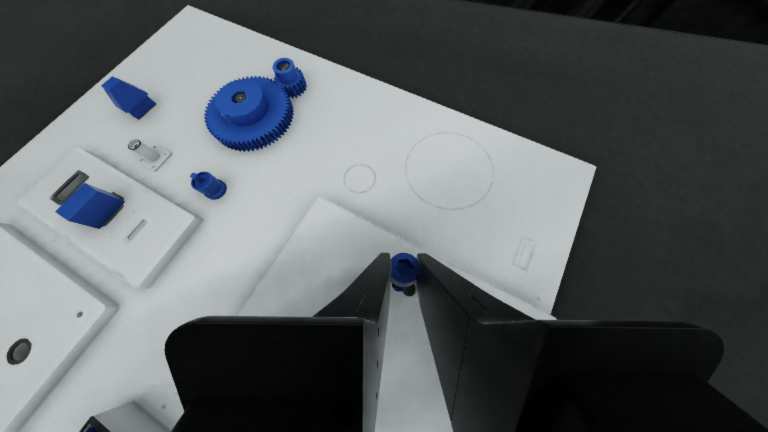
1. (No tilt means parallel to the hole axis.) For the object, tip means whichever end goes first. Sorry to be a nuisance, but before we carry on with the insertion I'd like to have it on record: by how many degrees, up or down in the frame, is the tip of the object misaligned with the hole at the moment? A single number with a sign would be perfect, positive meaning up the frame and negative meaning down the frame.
-9°
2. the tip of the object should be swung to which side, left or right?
right
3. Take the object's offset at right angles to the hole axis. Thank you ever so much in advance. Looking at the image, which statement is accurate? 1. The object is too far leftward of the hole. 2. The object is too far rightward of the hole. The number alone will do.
1
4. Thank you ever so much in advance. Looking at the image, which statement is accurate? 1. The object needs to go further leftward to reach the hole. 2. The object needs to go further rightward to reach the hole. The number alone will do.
2
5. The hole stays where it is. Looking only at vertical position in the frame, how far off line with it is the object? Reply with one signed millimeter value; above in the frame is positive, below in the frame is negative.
+1.6 mm
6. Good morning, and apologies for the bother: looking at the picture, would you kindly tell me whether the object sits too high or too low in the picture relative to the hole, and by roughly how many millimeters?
Too high, by 1.6 mm
